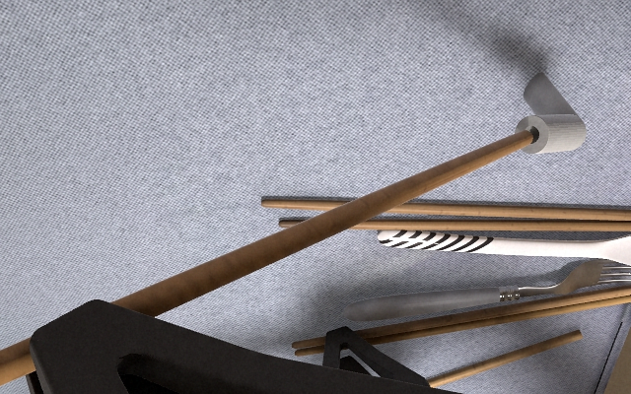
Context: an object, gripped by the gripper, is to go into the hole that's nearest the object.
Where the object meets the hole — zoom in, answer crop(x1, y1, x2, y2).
crop(480, 100, 580, 200)
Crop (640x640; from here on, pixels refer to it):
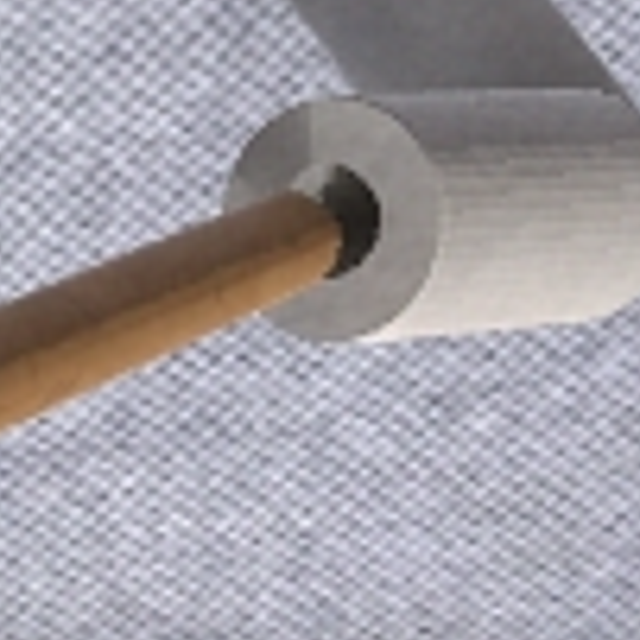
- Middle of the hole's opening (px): [328, 220]
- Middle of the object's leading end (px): [294, 238]
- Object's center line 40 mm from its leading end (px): [16, 360]
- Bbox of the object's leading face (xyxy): [246, 189, 343, 288]
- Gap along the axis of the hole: 4 mm
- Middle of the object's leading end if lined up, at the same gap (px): [297, 222]
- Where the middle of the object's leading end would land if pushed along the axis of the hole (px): [324, 236]
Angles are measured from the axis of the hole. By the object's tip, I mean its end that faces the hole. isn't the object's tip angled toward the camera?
no
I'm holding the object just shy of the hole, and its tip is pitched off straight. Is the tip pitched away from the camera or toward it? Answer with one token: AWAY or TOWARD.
AWAY
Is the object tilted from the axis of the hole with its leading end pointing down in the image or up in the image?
Up
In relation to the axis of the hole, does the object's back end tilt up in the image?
No
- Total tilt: 12°
